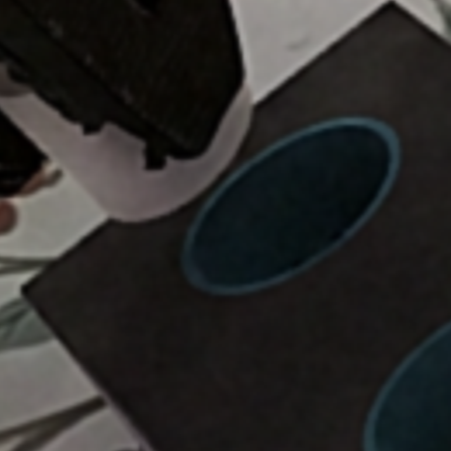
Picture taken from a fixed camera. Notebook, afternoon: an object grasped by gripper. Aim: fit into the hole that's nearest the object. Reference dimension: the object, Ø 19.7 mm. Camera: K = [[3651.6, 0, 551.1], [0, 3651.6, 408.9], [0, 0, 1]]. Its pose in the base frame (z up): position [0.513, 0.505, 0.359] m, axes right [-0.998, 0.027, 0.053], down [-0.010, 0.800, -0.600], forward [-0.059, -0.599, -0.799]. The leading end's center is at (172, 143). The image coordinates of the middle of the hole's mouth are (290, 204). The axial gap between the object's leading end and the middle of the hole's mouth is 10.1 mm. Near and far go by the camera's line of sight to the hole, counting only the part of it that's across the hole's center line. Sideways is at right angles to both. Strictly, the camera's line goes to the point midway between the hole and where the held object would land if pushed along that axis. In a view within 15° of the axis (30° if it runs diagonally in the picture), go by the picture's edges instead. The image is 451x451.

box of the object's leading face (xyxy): [93, 66, 252, 221]
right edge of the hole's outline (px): (384, 137)
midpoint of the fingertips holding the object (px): (113, 123)
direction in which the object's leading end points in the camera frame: [0.51, 0.55, 0.66]
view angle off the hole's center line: 61°
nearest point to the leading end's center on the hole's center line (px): (238, 132)
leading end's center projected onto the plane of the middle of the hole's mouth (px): (224, 214)
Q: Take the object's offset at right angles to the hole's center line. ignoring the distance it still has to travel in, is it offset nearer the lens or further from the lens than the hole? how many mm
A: further from the lens, 6.5 mm
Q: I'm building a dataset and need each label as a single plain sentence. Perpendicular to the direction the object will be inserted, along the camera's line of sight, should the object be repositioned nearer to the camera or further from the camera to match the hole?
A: It should be repositioned nearer to the camera.
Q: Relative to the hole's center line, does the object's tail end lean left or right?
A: left
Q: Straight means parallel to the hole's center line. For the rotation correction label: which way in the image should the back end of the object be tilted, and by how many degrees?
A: Right, 6°
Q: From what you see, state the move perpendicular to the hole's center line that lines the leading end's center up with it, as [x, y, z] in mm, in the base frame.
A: [-6.8, 2.7, 5.0]
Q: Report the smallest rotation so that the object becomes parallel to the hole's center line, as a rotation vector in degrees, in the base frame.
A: [8, -2, -6]
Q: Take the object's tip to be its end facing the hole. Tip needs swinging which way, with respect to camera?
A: Toward the camera.
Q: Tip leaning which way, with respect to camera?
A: Away from the camera.
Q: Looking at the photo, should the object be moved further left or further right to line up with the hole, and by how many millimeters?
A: Further right, 6.1 mm
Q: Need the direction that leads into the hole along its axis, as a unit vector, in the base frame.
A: [-0.51, 0.23, -0.83]
